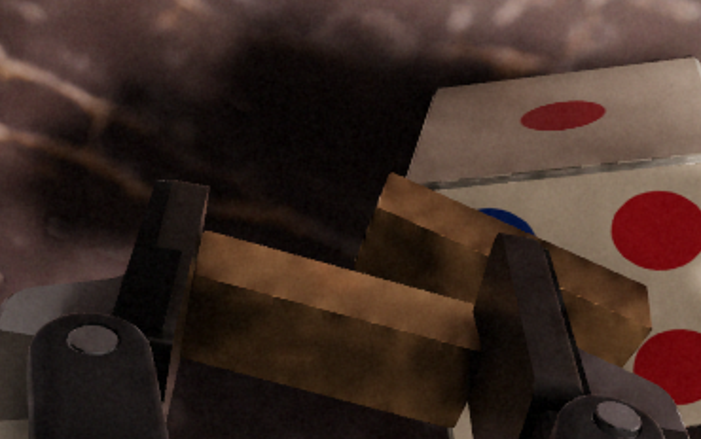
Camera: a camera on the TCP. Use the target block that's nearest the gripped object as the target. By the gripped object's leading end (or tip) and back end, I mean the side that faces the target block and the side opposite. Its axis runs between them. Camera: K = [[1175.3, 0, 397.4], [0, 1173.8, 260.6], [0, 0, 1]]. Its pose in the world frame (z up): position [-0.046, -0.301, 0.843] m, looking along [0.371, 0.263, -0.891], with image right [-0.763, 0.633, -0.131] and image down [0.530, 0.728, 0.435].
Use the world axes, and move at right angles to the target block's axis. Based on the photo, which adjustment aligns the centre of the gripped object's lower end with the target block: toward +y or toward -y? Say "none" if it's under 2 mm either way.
+y
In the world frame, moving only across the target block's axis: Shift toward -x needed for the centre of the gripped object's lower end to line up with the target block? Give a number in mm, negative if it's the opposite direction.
+15
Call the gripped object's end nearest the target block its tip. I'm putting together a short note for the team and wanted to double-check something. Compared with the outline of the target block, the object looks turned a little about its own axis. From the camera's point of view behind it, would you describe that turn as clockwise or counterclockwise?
Counterclockwise
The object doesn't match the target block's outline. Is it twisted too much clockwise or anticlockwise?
anticlockwise
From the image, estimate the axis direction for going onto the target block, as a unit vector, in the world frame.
[0.00, 0.00, -1.00]
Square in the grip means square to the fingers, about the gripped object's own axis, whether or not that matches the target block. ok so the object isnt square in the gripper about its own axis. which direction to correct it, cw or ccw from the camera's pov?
ccw
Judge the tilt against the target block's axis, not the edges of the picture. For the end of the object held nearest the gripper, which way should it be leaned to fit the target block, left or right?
left
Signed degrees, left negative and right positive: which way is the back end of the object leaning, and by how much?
+10.3°
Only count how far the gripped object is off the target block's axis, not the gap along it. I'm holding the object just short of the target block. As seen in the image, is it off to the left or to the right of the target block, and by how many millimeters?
To the left, 25 mm
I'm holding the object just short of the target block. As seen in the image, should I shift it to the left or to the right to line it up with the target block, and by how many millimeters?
To the right, 25 mm
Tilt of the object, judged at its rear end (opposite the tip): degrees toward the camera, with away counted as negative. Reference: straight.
3.6°
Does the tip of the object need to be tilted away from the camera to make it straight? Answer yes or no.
no
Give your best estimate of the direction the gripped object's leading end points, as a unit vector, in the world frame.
[0.16, -0.10, -0.98]
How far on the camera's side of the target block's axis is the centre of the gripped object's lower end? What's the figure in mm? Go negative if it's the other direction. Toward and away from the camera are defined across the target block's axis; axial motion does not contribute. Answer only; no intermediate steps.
+1
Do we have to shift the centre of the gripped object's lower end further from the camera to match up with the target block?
yes
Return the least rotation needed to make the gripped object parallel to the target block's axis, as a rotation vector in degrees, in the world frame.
[6, 9, 0]
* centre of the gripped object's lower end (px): [330, 304]
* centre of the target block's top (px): [500, 300]
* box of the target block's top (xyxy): [357, 214, 649, 382]
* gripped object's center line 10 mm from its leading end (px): [330, 337]
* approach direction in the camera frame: [0.13, -0.44, 0.89]
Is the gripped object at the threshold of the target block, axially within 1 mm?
no
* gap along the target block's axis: 16 mm
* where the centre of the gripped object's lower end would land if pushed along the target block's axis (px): [348, 257]
